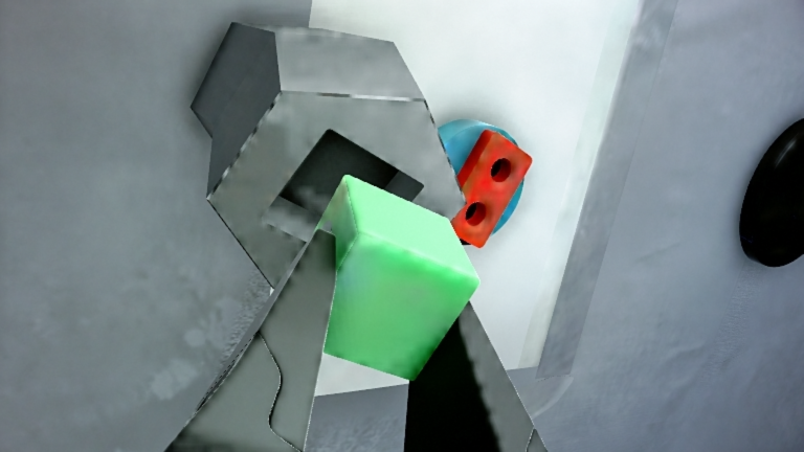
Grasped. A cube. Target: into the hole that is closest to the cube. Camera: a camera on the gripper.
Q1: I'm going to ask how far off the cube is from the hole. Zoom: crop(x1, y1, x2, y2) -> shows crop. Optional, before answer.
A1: crop(190, 10, 550, 370)
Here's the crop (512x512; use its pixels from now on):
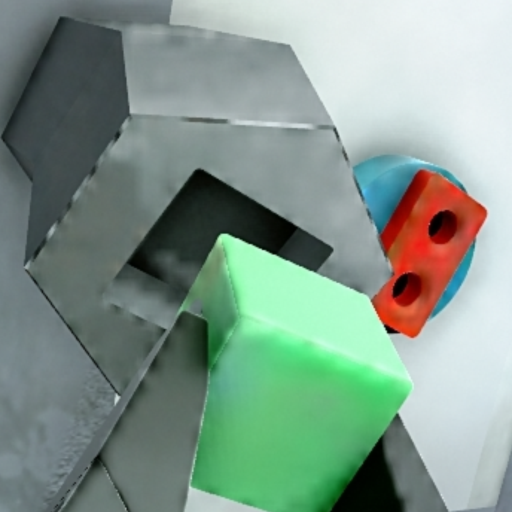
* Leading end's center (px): (257, 332)
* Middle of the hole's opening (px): (219, 273)
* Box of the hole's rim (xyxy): [99, 166, 336, 363]
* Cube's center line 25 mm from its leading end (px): (280, 422)
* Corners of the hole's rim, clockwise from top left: (197, 166), (336, 249), (238, 363), (99, 297)
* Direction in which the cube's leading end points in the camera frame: [-0.17, -0.46, 0.87]
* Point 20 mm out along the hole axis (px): (234, 341)
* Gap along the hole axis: 17 mm
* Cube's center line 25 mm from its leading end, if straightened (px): (286, 439)
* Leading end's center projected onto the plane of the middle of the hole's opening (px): (243, 277)
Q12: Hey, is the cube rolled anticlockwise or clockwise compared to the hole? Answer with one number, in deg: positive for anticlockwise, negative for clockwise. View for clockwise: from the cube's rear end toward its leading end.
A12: 8
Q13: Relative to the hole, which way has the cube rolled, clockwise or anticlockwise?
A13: Anticlockwise
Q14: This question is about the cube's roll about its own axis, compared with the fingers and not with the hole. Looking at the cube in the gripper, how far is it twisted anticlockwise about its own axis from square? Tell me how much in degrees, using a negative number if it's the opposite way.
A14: 1
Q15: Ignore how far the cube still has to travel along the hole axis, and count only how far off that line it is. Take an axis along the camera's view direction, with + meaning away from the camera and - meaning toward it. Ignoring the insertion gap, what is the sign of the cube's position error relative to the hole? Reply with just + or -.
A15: +
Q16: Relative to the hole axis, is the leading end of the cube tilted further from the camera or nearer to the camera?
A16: Further
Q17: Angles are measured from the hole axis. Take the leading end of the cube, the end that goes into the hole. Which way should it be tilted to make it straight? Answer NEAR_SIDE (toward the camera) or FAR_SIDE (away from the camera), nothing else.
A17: NEAR_SIDE
